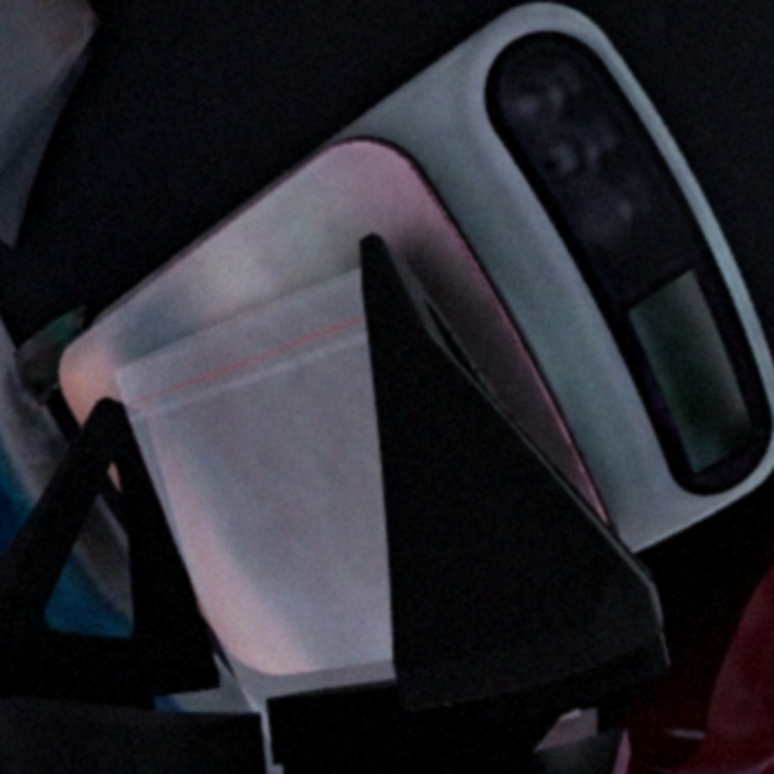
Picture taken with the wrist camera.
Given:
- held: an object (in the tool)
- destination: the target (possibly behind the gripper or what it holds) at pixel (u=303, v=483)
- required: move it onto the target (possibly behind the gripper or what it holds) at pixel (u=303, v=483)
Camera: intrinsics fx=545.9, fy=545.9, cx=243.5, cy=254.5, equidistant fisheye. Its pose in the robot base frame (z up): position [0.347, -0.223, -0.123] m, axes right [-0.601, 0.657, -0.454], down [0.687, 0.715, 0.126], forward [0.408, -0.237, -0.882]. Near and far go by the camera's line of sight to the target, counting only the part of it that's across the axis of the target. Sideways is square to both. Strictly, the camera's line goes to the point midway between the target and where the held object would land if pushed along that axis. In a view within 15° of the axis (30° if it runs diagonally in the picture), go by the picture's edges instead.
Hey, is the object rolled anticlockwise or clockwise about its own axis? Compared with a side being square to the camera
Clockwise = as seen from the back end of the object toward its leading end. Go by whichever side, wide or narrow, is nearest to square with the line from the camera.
clockwise
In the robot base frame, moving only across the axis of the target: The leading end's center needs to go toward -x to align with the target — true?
no
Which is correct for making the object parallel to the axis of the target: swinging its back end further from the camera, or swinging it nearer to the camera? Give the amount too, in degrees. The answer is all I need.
further, 9°
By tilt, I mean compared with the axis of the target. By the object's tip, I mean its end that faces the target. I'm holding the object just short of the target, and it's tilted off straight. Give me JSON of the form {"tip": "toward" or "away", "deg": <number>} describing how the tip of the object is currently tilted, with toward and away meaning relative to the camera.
{"tip": "away", "deg": 9}
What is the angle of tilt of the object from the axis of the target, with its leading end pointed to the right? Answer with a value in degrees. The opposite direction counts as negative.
+11
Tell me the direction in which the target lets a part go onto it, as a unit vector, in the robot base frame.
[0.00, 0.00, -1.00]
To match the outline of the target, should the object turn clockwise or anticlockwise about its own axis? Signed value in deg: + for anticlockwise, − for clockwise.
+1
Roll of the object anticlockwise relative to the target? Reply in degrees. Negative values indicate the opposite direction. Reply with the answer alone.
-1
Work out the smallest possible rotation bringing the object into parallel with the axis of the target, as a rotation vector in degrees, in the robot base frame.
[-13, 5, 0]
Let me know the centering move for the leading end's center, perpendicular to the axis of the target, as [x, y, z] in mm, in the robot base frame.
[5.6, -11.0, 0.0]
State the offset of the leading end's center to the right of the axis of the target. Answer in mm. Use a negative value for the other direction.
+12
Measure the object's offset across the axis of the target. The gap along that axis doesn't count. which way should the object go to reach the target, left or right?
left
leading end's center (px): [322, 547]
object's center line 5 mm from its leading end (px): [311, 556]
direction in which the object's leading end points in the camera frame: [0.54, 0.10, 0.83]
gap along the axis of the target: 19 mm
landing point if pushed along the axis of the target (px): [348, 504]
